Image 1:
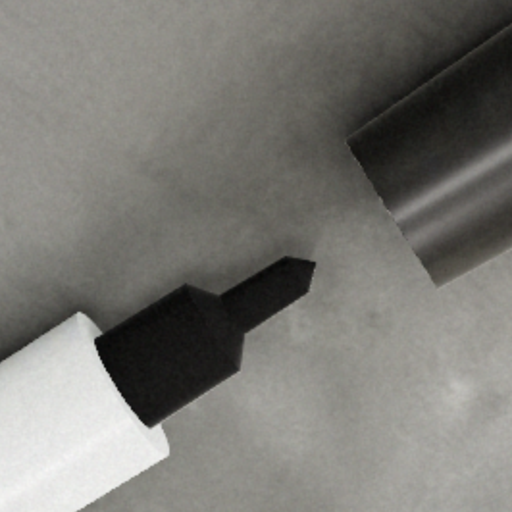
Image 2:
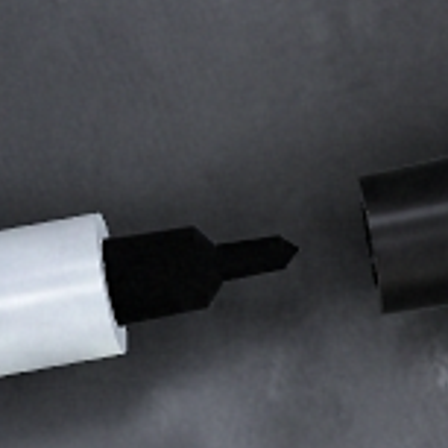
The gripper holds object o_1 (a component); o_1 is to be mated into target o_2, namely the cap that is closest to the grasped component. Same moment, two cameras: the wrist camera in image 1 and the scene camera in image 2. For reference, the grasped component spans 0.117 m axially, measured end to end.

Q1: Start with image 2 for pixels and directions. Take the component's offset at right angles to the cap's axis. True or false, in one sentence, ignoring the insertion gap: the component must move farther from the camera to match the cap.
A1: True, it must move farther from the camera.

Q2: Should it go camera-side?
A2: No.

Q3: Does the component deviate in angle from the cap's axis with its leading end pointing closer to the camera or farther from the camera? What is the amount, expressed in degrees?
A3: 1° farther
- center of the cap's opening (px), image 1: (390, 214)
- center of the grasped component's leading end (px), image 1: (316, 262)
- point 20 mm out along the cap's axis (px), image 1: (204, 330)
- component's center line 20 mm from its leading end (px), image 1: (132, 378)
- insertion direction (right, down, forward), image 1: [0.83, -0.52, -0.22]
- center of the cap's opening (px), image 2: (369, 246)
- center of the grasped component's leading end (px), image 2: (299, 248)
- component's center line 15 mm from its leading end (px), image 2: (166, 273)
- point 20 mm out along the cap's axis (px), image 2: (194, 277)
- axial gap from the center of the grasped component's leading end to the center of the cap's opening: 0.78 cm
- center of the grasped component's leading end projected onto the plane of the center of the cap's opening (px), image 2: (368, 236)
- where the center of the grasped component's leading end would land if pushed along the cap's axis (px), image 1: (391, 215)

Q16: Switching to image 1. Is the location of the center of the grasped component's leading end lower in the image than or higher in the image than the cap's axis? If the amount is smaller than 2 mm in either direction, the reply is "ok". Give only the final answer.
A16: ok

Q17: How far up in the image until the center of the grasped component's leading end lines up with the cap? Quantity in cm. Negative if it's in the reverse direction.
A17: 0.01
